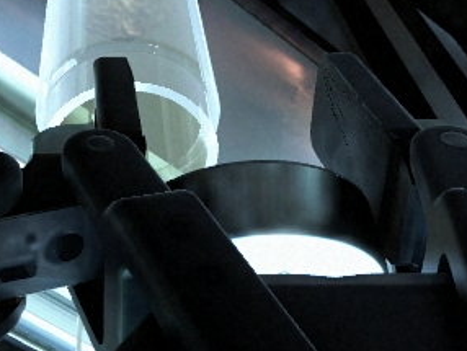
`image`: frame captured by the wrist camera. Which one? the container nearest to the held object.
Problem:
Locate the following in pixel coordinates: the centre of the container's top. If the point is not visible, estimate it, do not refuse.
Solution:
[129, 154]

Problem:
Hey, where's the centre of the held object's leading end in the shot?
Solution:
[244, 225]

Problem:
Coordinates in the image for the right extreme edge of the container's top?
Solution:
[218, 143]

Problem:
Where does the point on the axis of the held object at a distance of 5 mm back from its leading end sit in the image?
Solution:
[248, 250]

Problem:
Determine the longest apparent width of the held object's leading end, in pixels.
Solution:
246 px

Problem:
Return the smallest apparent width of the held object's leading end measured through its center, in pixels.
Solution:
117 px

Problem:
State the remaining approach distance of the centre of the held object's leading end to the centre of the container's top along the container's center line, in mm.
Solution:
26.7 mm

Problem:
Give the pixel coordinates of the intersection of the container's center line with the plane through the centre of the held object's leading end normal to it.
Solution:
[134, 244]

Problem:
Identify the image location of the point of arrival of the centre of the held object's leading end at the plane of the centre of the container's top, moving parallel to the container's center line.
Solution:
[224, 135]

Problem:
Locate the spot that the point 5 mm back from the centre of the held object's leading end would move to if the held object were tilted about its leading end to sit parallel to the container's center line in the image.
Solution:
[248, 245]

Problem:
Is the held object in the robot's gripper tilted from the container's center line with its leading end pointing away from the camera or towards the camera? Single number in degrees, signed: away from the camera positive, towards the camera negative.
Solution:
-17

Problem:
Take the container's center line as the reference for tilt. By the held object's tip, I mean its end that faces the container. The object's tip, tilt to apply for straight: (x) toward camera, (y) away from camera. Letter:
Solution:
y

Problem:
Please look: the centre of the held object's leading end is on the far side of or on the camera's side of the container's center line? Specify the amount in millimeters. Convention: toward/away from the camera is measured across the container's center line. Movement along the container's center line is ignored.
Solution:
Camera's side, 2.0 mm

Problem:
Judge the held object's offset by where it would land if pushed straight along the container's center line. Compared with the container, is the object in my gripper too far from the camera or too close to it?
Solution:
It's too close to the camera.
